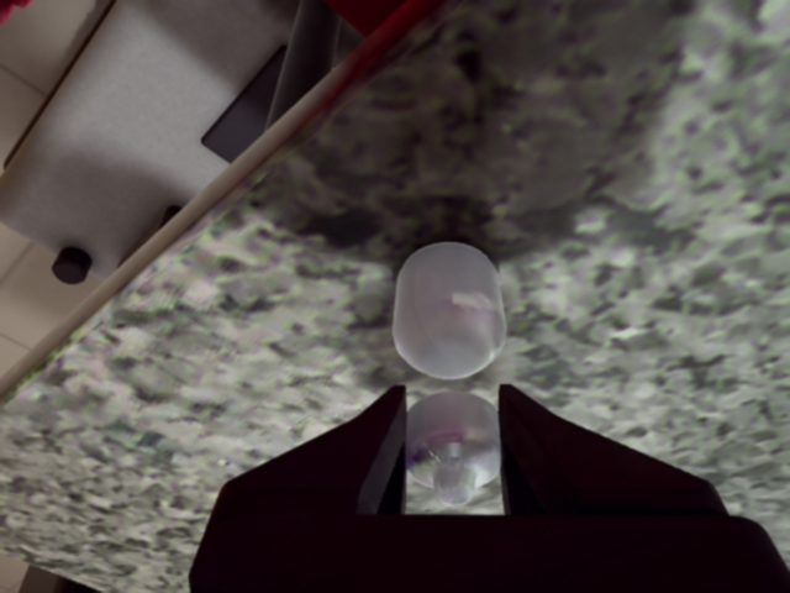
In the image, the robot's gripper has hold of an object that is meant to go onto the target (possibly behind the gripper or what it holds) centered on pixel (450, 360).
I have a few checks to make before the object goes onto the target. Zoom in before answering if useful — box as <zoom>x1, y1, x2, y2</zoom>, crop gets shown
<zoom>300, 280, 540, 520</zoom>
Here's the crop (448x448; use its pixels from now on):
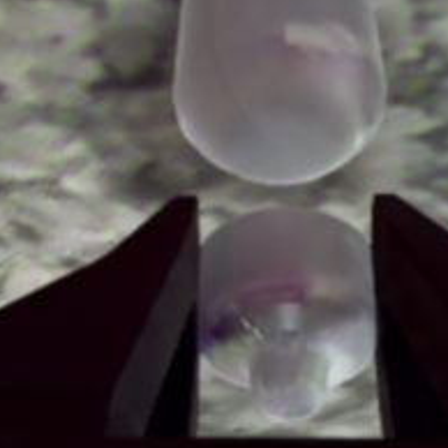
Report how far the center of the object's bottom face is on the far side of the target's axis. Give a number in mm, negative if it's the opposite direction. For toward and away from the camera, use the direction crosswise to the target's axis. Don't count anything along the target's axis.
1.7
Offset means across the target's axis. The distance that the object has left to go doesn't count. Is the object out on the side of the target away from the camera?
Yes
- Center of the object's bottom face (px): [284, 260]
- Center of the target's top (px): [281, 148]
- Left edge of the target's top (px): [217, 150]
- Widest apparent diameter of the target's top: 126 px
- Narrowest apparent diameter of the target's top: 82 px
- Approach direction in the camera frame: [0.03, -0.70, 0.71]
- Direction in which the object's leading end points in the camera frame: [0.03, -0.69, 0.72]
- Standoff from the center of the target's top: 17.2 mm
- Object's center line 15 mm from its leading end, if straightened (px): [288, 362]
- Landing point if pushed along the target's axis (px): [281, 156]
